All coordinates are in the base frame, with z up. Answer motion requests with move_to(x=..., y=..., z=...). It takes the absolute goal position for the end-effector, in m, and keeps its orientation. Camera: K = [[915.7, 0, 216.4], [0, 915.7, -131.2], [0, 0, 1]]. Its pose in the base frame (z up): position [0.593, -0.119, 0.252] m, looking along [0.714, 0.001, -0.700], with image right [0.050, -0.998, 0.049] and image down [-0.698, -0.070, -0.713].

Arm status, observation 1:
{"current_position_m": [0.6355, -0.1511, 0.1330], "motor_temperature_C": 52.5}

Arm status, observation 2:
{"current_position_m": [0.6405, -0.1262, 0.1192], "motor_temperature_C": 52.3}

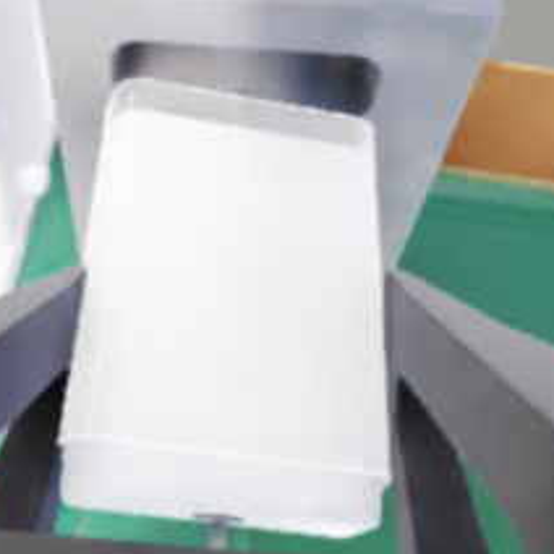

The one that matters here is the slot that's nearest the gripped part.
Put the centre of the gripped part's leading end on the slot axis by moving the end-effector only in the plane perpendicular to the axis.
move_to(x=0.6405, y=-0.1266, z=0.1208)
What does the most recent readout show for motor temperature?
52.3 C
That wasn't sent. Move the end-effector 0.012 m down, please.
move_to(x=0.6405, y=-0.1262, z=0.1072)
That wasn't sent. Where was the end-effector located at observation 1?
[0.6355, -0.1511, 0.1330]
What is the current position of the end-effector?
[0.6405, -0.1262, 0.1192]
